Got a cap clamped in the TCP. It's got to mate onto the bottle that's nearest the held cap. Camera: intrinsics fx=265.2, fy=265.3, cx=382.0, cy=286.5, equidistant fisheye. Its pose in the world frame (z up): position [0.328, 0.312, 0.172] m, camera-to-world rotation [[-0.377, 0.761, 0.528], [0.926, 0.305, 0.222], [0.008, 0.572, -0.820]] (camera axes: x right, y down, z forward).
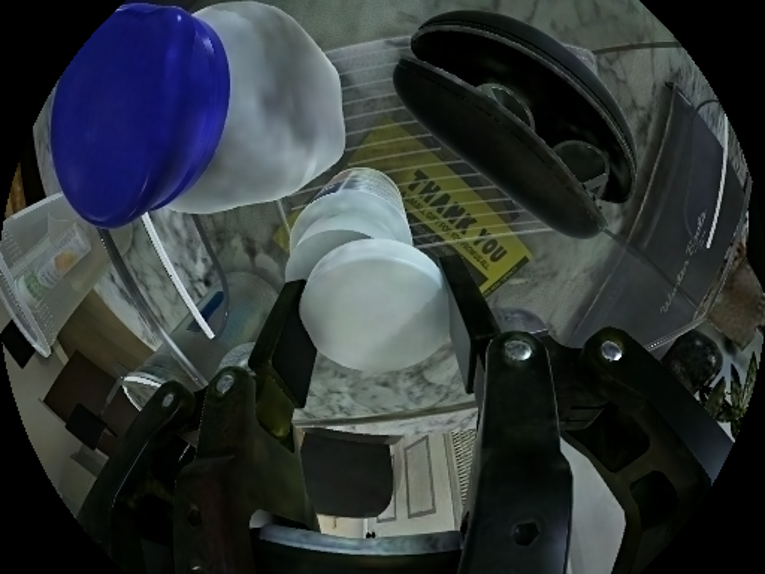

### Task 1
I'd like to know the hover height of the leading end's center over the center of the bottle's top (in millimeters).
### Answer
4 mm
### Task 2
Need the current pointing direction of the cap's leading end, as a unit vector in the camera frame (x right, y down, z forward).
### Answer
[0.01, -0.58, 0.82]
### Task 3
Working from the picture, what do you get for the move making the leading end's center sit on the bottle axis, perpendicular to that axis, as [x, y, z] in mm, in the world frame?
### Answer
[0.9, -11.8, 0.0]
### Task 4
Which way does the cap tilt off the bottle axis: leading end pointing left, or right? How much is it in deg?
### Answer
right, 0.7°
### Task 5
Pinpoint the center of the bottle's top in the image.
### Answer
(342,286)
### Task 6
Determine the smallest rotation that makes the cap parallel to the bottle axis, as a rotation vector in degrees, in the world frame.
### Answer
[-1, -1, 0]
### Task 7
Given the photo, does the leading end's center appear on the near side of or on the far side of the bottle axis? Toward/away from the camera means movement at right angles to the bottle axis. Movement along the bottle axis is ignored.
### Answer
far side
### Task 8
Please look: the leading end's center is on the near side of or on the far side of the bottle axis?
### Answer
far side
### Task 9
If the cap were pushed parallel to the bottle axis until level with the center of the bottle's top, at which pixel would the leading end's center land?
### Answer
(376,295)
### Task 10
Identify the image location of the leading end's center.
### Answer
(376,303)
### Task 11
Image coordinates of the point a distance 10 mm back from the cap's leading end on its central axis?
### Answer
(375,324)
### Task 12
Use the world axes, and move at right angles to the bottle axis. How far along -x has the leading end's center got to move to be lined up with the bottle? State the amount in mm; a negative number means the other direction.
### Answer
-1
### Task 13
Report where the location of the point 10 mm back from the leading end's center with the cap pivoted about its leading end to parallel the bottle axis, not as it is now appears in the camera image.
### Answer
(376,324)
